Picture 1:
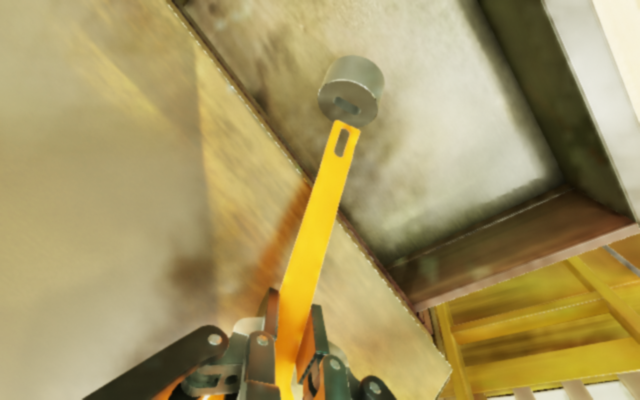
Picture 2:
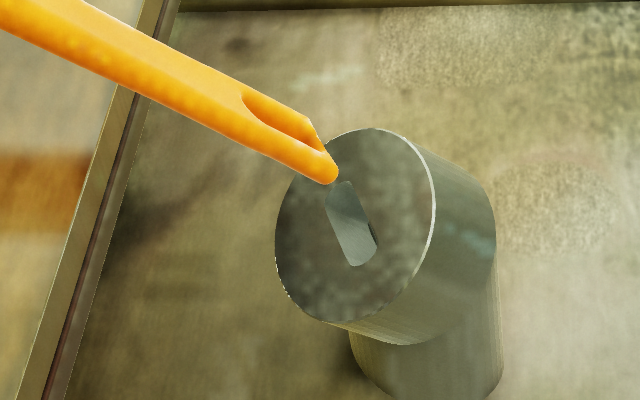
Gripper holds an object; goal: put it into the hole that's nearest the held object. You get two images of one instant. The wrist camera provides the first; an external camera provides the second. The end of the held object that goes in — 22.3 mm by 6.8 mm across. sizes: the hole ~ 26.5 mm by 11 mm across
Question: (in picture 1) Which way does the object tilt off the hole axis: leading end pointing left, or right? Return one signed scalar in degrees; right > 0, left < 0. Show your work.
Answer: Leading end at [347, 125]
50 mm back along its center line: [331, 178]
If it were straight, that would be at [330, 178]
The difference has a component of 1.0 px right
At about 1.4 px/mm, that's 1.0 / 1.4 = 0.7 mm
Its tail end leans asin(0.7 / 50) = 1° that way, so its leading end points left
So: -1

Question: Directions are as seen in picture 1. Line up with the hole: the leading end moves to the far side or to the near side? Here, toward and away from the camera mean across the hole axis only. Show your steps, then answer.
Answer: Picture 1: leading end at [347, 125], hole at [346, 106]
Picture 2: leading end at [318, 153], hole at [350, 223]
Let g be the gap along the axis, d the offset away from picture 1's camera, and s the offset to the right in picture 1
s ≈ 5.8 mm
In picture 1 it looks 13.4 mm out along the axis: 0.72 g + 0.69 d - 0.01 s = 13.4
In picture 2 it looks -13.3 mm across the axis (down is positive): 0.93 d + 0.37 s = -13.3
Solving: g = 34.6 mm, d = -16.6 mm
So: Far side

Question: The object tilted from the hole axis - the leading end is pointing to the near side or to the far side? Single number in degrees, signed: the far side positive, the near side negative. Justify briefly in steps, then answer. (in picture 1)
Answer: If it were straight, the object would be seen about 50° from end-on
It's seen about 49° from end-on
Its tail end leans 50 - 49 = 1° to the near side, so its leading end points to the far side
So: 1

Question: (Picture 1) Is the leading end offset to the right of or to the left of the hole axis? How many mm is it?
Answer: Right, 5.8 mm

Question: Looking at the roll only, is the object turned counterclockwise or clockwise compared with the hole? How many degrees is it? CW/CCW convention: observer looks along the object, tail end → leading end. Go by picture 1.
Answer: Counterclockwise, 6°

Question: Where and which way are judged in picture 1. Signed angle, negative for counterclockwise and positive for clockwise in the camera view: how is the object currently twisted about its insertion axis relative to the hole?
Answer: -6°

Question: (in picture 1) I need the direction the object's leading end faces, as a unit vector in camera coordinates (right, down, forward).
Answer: [0.28, -0.87, 0.41]

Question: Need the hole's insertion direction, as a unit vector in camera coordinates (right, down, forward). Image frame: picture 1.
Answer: [0.29, -0.87, 0.40]

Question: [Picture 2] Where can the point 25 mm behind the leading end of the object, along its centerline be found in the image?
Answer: [254, 122]

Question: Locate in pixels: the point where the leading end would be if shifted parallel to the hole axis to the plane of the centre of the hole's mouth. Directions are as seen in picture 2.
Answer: [398, 190]

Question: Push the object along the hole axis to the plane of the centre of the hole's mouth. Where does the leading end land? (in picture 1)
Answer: [357, 94]

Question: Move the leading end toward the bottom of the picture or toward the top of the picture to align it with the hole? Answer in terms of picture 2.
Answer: Down
